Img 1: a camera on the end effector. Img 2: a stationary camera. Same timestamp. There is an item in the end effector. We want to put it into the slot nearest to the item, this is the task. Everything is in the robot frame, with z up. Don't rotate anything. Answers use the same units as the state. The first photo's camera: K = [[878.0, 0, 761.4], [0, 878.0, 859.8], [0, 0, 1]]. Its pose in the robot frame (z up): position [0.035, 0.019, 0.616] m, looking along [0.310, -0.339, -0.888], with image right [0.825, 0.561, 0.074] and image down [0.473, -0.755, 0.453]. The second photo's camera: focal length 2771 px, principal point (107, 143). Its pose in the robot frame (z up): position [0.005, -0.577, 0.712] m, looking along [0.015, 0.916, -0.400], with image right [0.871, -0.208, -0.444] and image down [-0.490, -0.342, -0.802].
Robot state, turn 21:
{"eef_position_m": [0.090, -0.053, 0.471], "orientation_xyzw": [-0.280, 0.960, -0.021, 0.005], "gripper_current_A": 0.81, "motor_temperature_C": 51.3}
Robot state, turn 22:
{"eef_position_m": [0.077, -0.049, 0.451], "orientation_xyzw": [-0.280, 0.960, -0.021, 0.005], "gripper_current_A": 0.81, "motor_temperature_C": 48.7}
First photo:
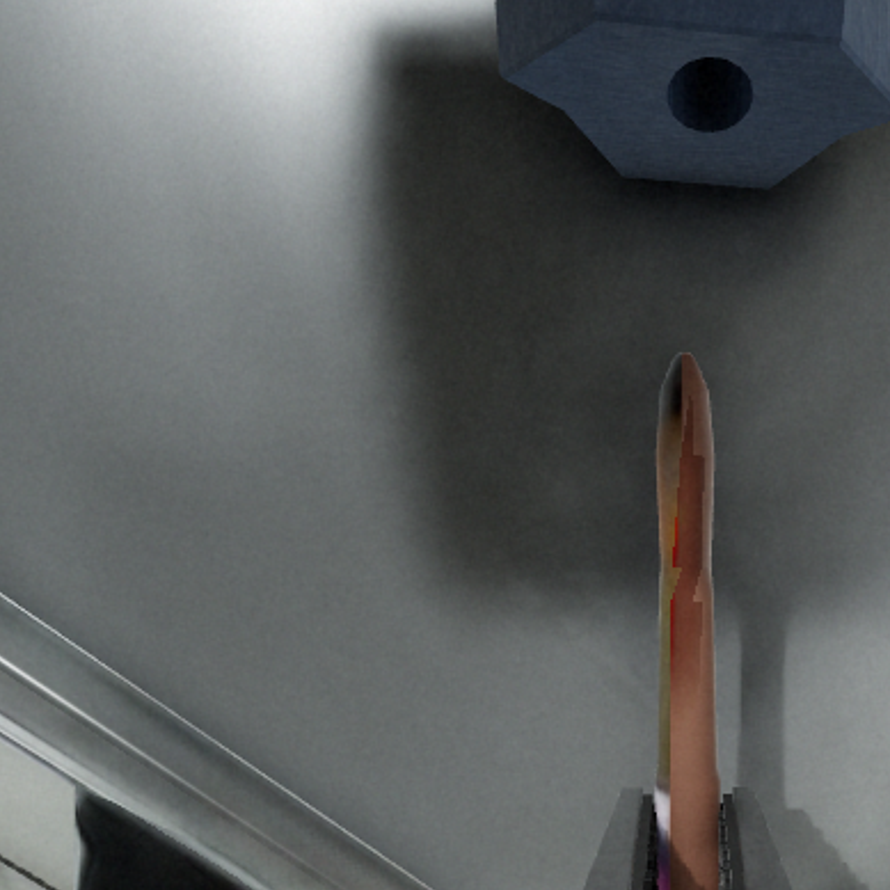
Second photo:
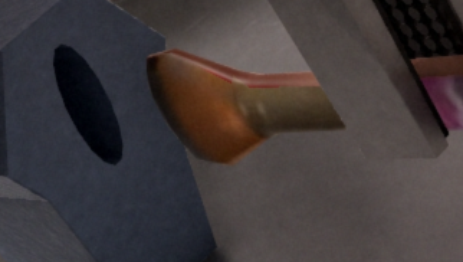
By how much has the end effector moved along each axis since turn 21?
[-0.013, 0.004, -0.020]

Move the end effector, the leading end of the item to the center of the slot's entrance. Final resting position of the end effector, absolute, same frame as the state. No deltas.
[0.062, -0.018, 0.449]
